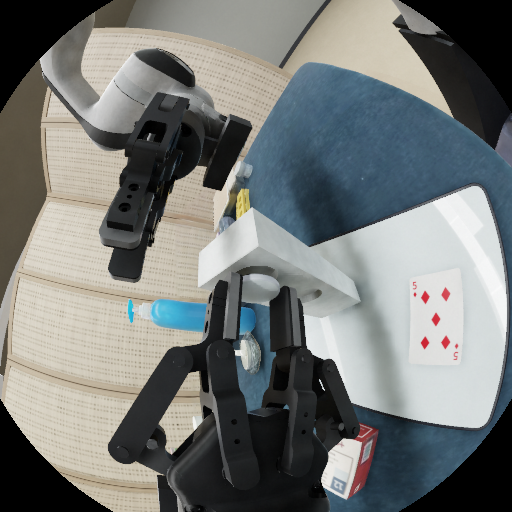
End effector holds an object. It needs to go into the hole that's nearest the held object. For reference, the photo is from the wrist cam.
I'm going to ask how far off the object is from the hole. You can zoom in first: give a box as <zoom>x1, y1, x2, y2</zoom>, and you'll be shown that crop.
<zoom>190, 220, 300, 330</zoom>
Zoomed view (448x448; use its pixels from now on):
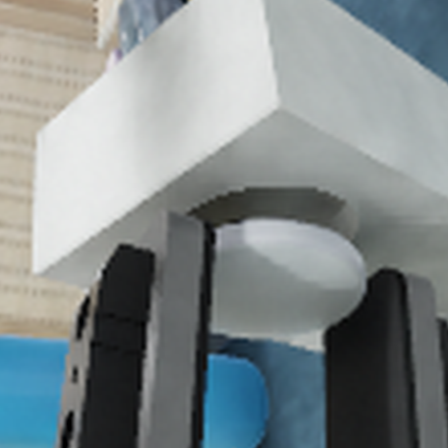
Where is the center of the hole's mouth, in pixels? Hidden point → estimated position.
[262, 238]
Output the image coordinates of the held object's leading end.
[265, 251]
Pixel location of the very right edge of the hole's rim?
[358, 224]
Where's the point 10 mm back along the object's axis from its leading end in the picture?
[267, 308]
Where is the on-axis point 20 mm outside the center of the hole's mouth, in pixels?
[279, 356]
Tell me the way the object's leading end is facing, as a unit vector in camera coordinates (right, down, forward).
[-0.03, -0.77, 0.64]
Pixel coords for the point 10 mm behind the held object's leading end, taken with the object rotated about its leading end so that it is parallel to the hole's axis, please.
[274, 310]
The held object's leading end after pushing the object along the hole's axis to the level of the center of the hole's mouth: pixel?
[263, 233]
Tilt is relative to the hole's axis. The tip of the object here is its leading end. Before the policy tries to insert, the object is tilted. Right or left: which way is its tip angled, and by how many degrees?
Right, 5 degrees
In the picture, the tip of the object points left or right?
right
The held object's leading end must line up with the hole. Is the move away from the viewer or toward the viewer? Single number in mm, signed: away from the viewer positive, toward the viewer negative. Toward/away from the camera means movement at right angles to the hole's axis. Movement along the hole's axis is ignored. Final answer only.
2
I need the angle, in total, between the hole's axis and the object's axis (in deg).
7
